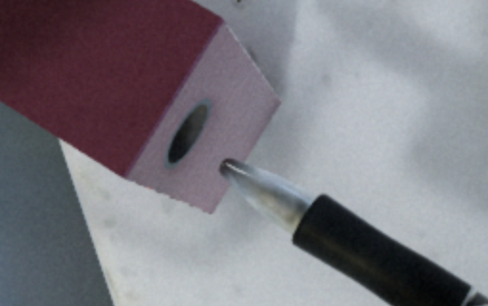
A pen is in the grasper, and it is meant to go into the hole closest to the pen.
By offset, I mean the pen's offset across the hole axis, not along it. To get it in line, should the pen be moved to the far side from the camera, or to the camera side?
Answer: To the far side from the camera, 8 mm.
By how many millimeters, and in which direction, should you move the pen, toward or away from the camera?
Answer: 8 mm away from the camera
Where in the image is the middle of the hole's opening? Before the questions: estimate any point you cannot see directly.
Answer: (188, 134)
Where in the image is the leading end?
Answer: (222, 164)
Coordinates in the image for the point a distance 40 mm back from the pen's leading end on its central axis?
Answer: (404, 277)
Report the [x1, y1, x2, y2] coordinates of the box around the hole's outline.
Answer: [168, 104, 207, 163]
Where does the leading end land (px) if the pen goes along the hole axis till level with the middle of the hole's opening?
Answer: (173, 134)
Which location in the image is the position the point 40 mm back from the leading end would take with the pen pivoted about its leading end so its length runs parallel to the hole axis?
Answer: (405, 275)
